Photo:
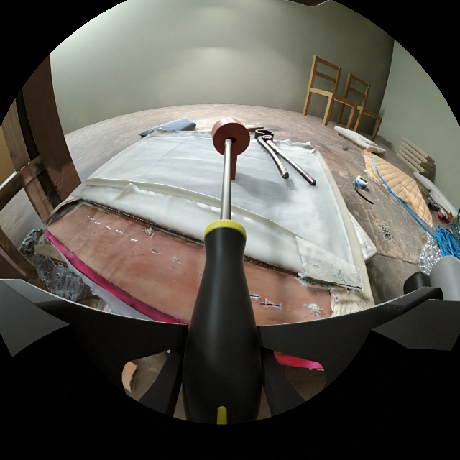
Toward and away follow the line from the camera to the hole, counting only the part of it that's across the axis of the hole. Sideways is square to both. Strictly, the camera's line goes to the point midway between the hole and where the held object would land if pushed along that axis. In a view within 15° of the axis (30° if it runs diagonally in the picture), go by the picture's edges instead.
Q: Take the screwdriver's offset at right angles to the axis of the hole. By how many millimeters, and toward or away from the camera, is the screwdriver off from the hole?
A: 3.6 mm toward the camera.
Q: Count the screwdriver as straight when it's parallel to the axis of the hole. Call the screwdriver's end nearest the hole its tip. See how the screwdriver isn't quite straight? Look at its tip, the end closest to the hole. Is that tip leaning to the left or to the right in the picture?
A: Right
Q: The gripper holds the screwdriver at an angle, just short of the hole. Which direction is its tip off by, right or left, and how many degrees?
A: Right, 9 degrees
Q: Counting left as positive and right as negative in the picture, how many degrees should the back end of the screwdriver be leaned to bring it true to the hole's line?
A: -9°
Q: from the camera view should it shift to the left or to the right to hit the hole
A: to the right
